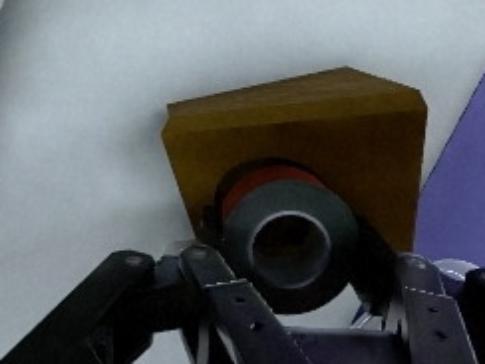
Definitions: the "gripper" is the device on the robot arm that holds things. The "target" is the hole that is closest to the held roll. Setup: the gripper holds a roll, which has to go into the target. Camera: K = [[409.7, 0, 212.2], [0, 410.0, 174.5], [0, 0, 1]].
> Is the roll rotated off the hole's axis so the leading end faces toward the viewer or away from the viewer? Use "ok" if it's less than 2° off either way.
Away

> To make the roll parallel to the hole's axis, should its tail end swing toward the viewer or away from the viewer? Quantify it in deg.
Away, 27°

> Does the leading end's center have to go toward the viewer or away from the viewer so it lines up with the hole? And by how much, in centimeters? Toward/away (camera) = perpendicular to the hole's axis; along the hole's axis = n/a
Away, 0.06 cm

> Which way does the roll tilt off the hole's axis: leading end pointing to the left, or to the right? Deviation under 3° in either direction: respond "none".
Left

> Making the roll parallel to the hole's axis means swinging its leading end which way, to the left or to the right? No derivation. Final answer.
Right
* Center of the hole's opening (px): (272, 206)
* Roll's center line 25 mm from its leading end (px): (288, 249)
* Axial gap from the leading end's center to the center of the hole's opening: 1.29 cm
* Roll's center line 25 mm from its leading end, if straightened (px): (274, 274)
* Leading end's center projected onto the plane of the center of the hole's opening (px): (279, 205)
